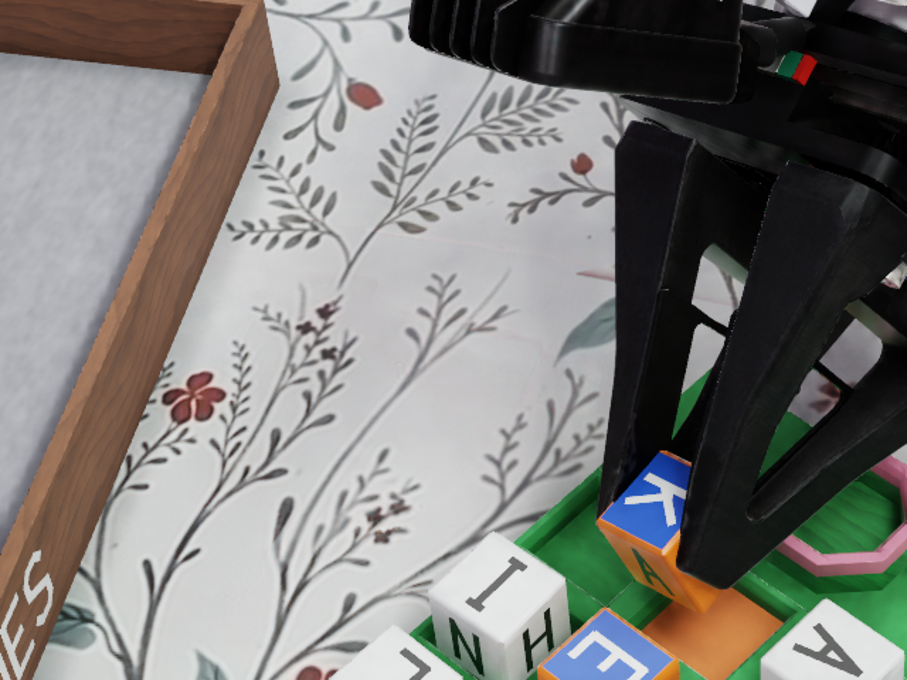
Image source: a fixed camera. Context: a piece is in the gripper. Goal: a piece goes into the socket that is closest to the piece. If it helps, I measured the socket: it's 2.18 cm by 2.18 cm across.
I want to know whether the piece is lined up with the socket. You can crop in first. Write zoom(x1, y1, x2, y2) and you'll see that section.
zoom(520, 310, 890, 680)
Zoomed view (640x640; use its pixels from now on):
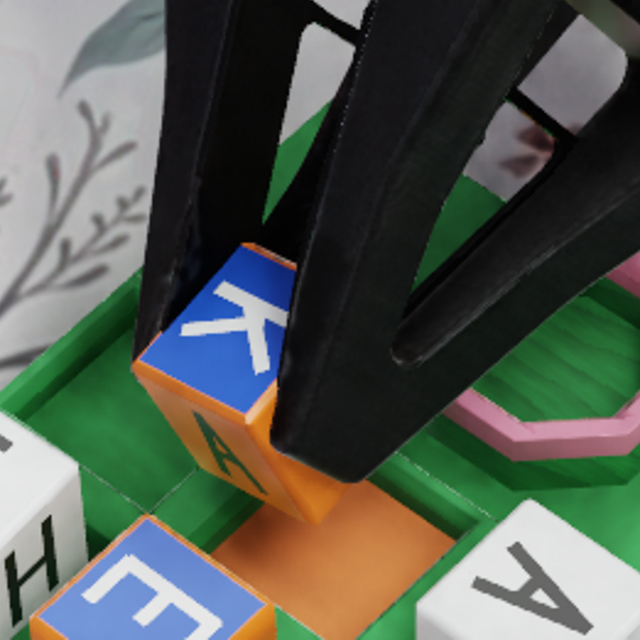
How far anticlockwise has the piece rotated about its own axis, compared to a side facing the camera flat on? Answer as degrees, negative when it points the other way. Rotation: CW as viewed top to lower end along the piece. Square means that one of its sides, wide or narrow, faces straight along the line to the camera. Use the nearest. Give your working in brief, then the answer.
Across its lower end, its midline runs from (257, 501) to (369, 369)
Square to the camera, that would run from (239, 484) to (388, 385)
So it's rolled about 22° anticlockwise
Final answer: +22
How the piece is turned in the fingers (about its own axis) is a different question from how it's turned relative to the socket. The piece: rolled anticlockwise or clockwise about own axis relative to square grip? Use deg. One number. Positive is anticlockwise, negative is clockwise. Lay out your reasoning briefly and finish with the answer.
Across its lower end, its midline runs from (257, 501) to (369, 369)
Square in the fingers, that would run from (258, 501) to (368, 369)
So it's rolled about 1° clockwise
Final answer: -1
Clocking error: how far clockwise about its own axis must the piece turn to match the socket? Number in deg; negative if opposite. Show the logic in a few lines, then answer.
Across its lower end, its midline runs from (257, 501) to (369, 369)
Matched to the socket, that would run from (258, 501) to (368, 369)
So it's rolled about 1° clockwise
Final answer: -1
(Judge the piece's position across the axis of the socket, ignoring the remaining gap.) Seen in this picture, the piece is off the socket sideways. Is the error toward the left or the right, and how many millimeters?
Toward the left, 1.6 mm
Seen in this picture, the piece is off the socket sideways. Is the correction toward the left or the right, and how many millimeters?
Toward the right, 1.6 mm
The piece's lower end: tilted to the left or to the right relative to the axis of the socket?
Right
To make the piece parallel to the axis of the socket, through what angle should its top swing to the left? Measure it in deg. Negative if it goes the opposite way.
-22
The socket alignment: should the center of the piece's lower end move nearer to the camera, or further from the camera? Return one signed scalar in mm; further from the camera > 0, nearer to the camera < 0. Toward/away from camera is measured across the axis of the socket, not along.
-1.3
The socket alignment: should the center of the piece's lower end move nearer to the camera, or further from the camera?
Nearer
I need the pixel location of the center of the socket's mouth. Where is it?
(331, 530)
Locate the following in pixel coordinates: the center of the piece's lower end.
(313, 435)
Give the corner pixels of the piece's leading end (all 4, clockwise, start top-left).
(308, 340), (431, 400), (318, 533), (198, 469)
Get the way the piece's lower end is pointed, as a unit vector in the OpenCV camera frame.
[0.45, 0.64, 0.62]
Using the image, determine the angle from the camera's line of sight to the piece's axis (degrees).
45 deg
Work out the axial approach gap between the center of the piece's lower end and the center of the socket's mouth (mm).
16.6 mm
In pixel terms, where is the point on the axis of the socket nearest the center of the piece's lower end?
(328, 443)
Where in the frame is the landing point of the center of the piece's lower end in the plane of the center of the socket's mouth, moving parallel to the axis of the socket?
(317, 522)
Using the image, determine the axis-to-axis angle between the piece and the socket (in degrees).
22 deg
